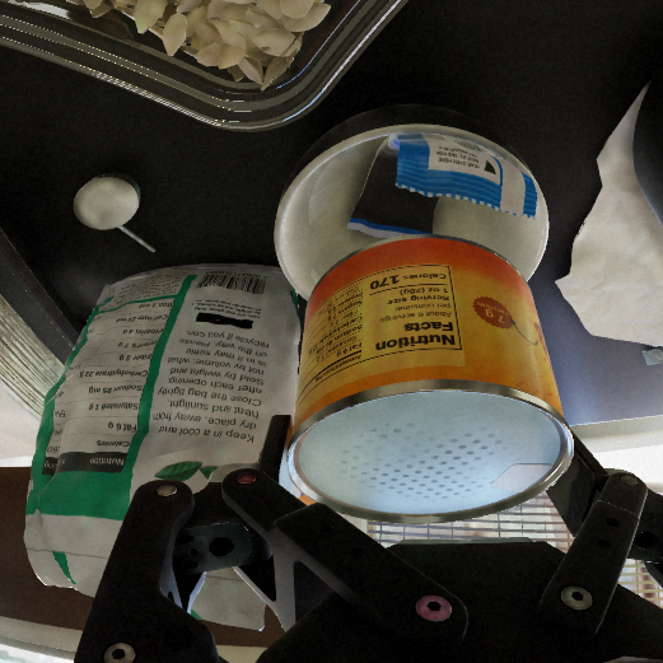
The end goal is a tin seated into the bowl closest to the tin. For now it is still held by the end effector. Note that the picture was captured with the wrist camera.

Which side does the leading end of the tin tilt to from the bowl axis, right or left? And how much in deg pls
Right, 0.9 deg

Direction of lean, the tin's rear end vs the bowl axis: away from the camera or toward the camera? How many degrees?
Toward, 3.8 deg

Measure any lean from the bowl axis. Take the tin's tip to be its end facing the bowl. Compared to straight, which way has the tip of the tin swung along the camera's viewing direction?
Away from the camera

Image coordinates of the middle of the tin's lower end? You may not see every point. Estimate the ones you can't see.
(420, 326)

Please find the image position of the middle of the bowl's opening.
(413, 248)

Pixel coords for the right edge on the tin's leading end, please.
(533, 318)

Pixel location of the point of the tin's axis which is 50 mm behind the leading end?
(429, 446)

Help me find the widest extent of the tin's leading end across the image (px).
229 px

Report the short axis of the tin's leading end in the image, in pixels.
158 px

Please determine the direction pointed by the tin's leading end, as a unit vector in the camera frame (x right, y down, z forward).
[0.01, -0.84, 0.55]

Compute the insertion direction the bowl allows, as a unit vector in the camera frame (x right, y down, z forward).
[-0.02, -0.87, 0.50]

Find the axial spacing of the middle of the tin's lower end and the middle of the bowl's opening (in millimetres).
43 mm

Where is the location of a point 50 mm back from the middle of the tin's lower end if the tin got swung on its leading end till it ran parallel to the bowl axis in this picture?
(432, 451)

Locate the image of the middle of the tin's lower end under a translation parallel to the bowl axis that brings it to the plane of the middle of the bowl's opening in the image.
(412, 248)

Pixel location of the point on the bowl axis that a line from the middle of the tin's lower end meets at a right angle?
(422, 326)
